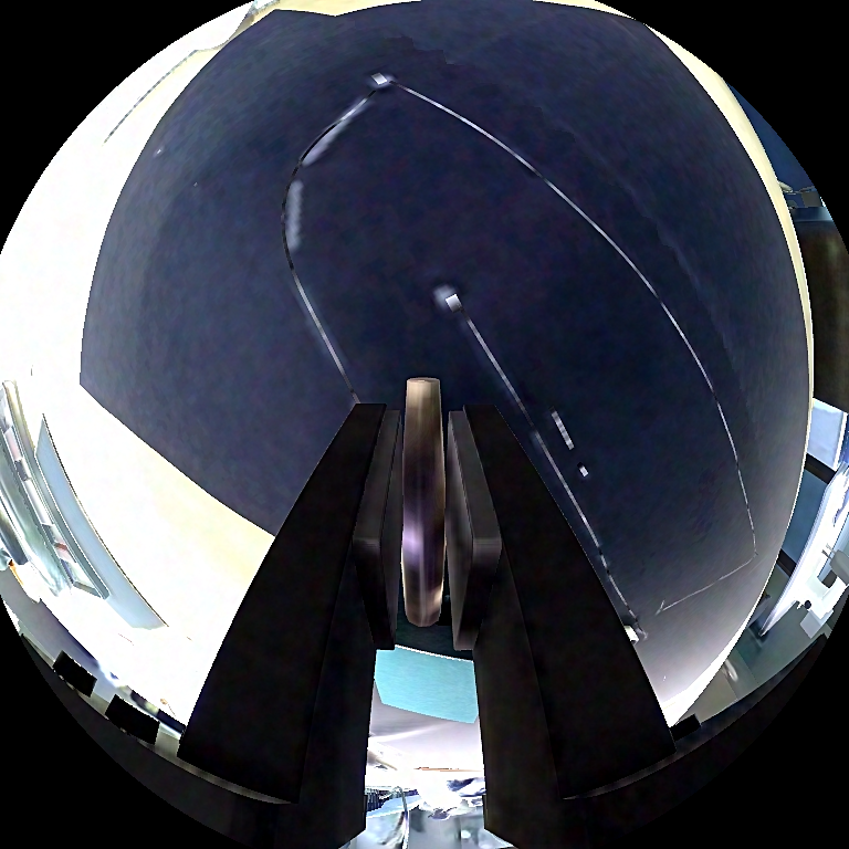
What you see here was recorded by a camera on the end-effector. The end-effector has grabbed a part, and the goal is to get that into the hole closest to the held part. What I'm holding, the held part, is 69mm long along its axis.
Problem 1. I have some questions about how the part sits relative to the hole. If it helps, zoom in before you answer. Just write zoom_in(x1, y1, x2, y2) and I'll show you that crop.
zoom_in(360, 530, 520, 690)
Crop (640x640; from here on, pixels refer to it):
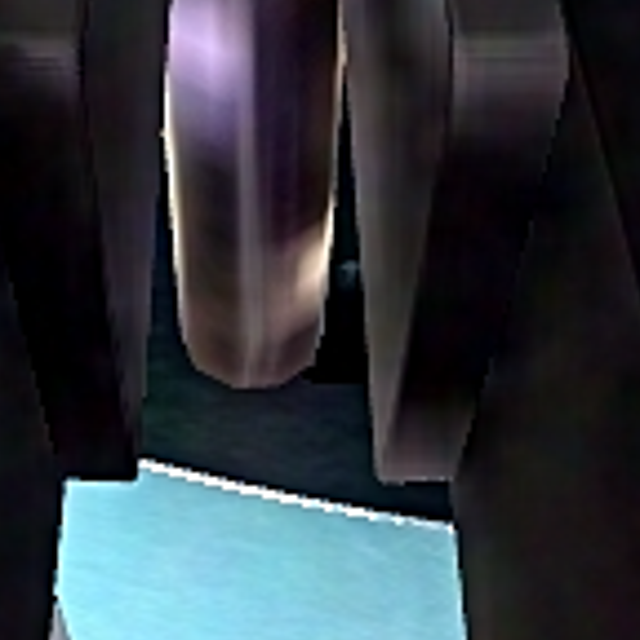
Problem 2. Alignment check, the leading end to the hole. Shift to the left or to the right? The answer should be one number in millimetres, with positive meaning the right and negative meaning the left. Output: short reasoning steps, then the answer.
Leading end at [252, 334], hole at [339, 318]
Gap along the axis ≈ 1.3 mm
Pushed straight in, it lands at [252, 344]
Its miss has a component of 85.6 px to the left
Scale that way ≈ 13.08 px/mm
Offset = 85.6 / 13.08 = 6.5 mm
Final answer: 6.5
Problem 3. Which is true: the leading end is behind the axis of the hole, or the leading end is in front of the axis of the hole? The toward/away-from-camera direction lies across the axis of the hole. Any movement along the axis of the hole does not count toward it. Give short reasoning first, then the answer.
Leading end at [252, 334], hole at [339, 318]
Gap along the axis ≈ 1.3 mm
Pushed straight in, it lands at [252, 344]
Its miss has a component of 28.4 px toward the viewer
Scale that way ≈ 9.94 px/mm
Offset = 28.4 / 9.94 = 2.9 mm
Final answer: in front
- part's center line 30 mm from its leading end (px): [252, 42]
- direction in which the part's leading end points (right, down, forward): [0.00, 0.95, 0.31]
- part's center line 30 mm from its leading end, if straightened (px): [253, 53]
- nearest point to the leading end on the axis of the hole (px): [340, 309]
